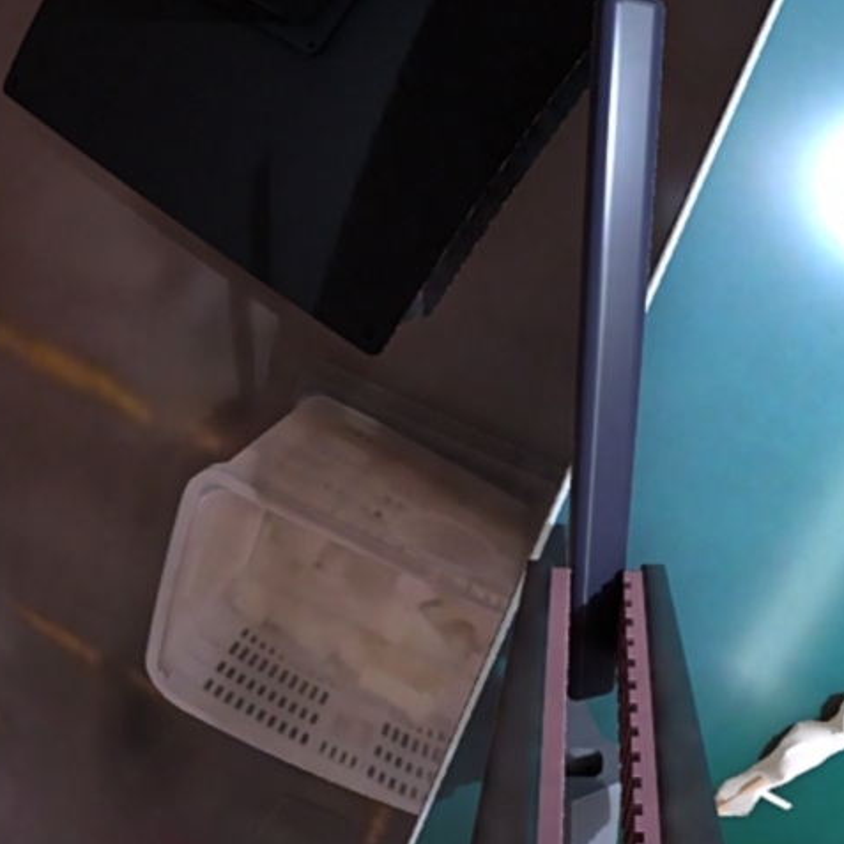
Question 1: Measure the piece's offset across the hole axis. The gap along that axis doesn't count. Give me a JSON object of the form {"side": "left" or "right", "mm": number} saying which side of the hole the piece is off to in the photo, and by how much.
{"side": "right", "mm": 3}

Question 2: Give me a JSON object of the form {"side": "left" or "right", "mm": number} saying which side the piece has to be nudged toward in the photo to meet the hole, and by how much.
{"side": "left", "mm": 3}

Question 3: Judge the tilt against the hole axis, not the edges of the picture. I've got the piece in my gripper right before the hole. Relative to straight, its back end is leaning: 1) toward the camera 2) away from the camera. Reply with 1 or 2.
1

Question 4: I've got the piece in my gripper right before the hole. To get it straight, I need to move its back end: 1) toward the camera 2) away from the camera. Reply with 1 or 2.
2

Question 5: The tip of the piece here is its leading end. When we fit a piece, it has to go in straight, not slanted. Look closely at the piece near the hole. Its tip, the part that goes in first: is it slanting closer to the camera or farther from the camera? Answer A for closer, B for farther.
B

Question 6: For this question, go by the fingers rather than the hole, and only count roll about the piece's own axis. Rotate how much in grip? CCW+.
-21°

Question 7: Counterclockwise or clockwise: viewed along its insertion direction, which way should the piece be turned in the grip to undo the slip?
It should be turned clockwise in the grip.

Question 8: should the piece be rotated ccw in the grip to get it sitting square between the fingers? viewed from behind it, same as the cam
no

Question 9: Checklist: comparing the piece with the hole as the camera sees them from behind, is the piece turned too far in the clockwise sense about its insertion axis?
No

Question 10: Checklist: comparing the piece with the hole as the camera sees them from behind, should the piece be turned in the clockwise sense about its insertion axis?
Yes

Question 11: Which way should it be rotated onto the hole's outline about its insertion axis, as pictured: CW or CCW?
CW
